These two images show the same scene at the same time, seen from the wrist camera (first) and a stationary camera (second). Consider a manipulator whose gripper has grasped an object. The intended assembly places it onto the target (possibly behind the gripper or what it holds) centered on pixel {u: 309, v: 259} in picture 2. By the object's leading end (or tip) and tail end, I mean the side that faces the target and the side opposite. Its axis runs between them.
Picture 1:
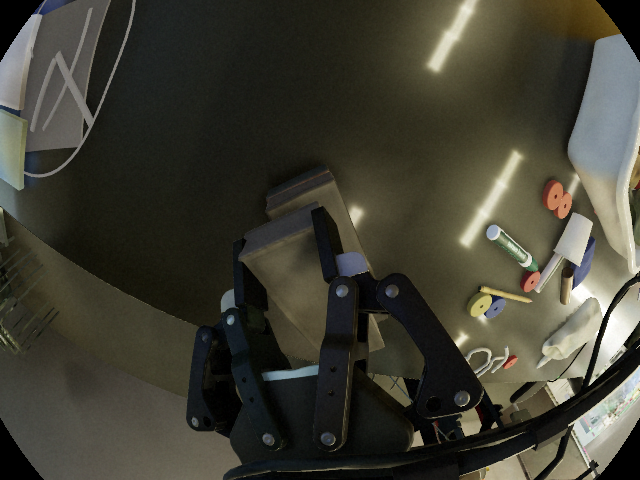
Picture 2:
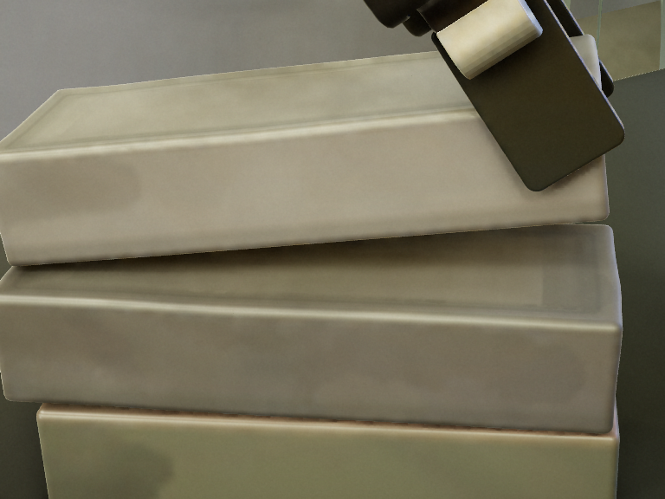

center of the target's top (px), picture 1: (338, 274)
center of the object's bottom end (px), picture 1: (323, 287)
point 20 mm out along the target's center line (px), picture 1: (342, 291)
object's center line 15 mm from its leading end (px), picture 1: (325, 303)
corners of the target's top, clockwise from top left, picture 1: (263, 210), (336, 178), (390, 318), (338, 337)
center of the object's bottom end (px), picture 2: (314, 203)
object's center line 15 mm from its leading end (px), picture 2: (303, 140)
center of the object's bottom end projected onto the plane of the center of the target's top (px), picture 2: (315, 234)
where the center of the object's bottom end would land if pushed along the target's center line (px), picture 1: (322, 281)
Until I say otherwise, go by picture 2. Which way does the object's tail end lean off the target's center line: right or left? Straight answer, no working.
left
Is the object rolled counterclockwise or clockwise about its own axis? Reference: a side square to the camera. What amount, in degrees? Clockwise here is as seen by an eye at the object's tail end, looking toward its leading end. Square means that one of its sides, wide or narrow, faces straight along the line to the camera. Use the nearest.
12 degrees clockwise
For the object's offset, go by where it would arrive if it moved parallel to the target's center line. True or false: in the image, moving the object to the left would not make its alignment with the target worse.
True
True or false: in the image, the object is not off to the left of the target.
True
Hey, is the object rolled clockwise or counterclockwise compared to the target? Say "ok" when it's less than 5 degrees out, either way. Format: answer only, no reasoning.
ok
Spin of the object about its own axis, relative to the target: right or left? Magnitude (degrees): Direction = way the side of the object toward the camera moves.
1 degree right
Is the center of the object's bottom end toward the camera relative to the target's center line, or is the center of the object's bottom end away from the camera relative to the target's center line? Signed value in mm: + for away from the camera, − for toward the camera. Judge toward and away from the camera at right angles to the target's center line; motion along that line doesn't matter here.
12.8
